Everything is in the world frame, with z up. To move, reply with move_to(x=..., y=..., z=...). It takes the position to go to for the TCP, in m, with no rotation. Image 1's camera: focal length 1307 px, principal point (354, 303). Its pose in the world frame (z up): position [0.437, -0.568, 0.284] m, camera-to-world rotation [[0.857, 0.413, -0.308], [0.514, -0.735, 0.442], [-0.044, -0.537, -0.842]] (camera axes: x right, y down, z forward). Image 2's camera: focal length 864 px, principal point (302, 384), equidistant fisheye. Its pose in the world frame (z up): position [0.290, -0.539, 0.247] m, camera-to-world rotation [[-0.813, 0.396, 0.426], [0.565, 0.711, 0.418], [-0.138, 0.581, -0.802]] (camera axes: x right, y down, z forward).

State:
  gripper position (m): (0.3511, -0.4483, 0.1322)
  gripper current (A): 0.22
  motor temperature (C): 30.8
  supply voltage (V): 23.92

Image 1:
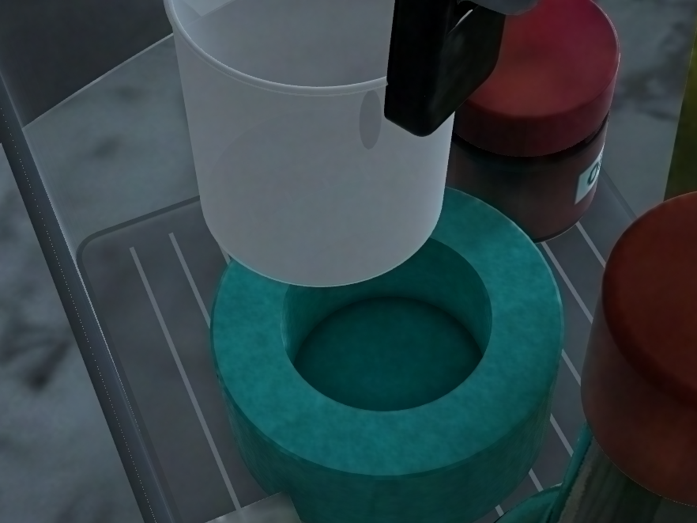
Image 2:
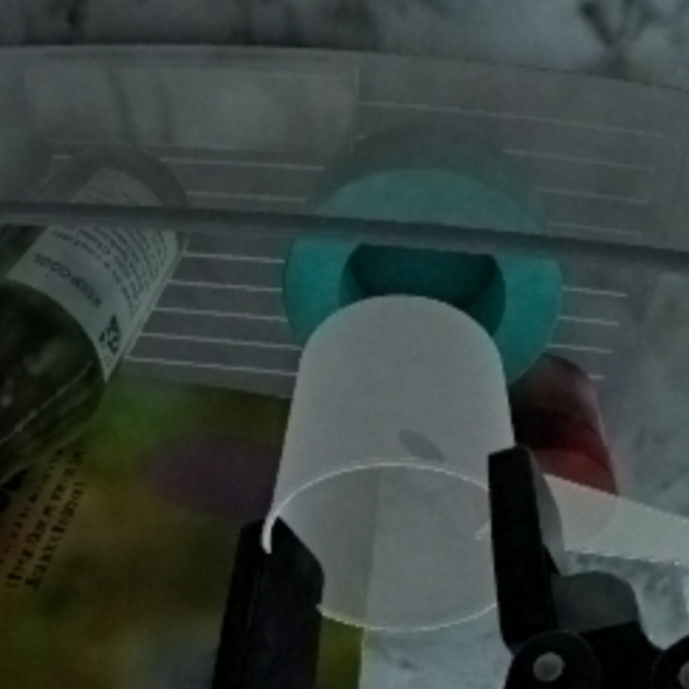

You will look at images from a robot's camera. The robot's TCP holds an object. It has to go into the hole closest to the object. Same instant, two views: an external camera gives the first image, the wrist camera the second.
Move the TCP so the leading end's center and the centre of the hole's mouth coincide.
move_to(x=0.3553, y=-0.4351, z=0.0746)

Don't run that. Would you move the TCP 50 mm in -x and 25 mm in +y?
move_to(x=0.3011, y=-0.4233, z=0.1322)
